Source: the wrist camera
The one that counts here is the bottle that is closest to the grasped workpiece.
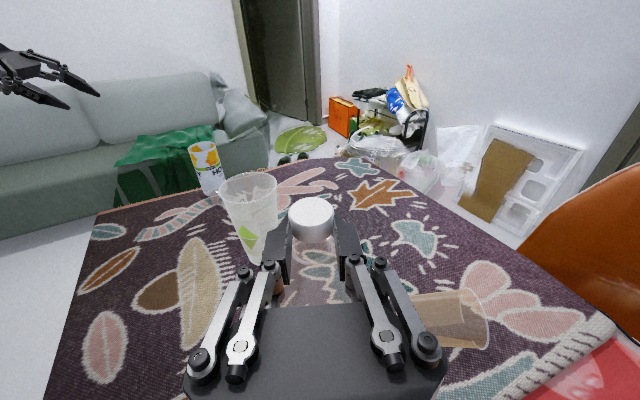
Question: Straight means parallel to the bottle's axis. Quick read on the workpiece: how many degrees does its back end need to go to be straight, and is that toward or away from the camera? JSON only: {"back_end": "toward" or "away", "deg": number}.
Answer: {"back_end": "away", "deg": 4}
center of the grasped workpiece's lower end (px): [312, 226]
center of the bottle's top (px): [312, 244]
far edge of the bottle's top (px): [311, 228]
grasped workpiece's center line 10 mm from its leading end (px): [311, 216]
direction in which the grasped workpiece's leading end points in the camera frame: [0.04, 0.76, 0.65]
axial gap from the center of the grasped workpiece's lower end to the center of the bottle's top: 19.5 mm
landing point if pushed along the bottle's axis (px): [313, 244]
